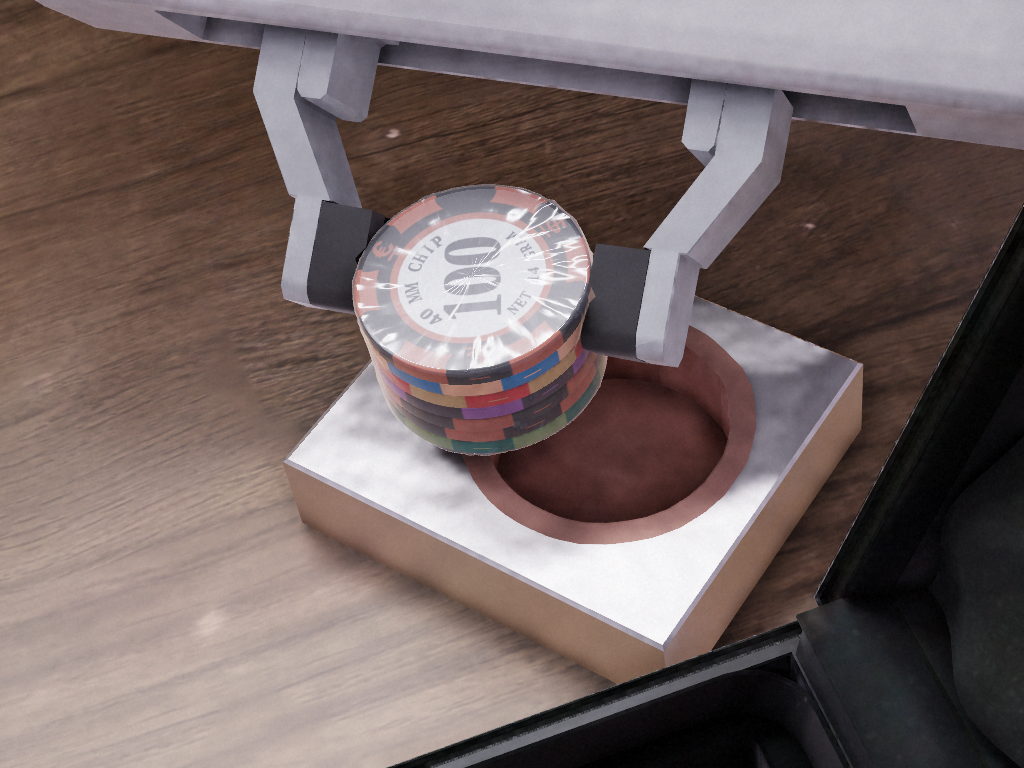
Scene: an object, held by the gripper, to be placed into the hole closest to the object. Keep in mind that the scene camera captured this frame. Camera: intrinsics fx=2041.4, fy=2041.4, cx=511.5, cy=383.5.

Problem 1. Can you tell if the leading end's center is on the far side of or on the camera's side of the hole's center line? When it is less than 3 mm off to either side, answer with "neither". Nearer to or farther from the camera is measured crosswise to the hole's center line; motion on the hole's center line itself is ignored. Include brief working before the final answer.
Leading end at (493, 361), hole at (607, 421)
Gap along the axis ≈ 8.7 mm
Pushed straight in, it lands at (499, 392)
Its miss has a component of 46.0 px away from the camera
Scale that way ≈ 4.34 px/mm
Offset = 46.0 / 4.34 = 10.6 mm
Final answer: Far side

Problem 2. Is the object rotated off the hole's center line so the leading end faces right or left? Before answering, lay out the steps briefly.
Leading end at (493, 361)
20 mm back along its center line: (476, 292)
If it were straight, that would be at (479, 286)
The difference has a component of 4.4 px left
At about 5.88 px/mm, that's 4.4 / 5.88 = 0.7 mm
Its back end leans asin(0.7 / 20) = 2° that way, so its leading end points right
Final answer: Right

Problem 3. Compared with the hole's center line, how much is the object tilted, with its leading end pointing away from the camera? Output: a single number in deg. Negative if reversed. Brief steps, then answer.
Leading end at (493, 361)
20 mm back along its center line: (476, 292)
If it were straight, that would be at (479, 286)
The difference has a component of 5.2 px towards the camera
At about 4.35 px/mm, that's 5.2 / 4.35 = 1.2 mm
Its back end leans asin(1.2 / 20) = 3° that way, so its leading end points away from the camera
Final answer: 3
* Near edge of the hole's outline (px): (625, 521)
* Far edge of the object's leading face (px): (481, 272)
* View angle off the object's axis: 37 degrees
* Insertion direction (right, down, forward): [0.11, 0.63, 0.77]
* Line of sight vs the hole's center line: 38 degrees
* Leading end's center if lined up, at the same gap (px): (604, 390)
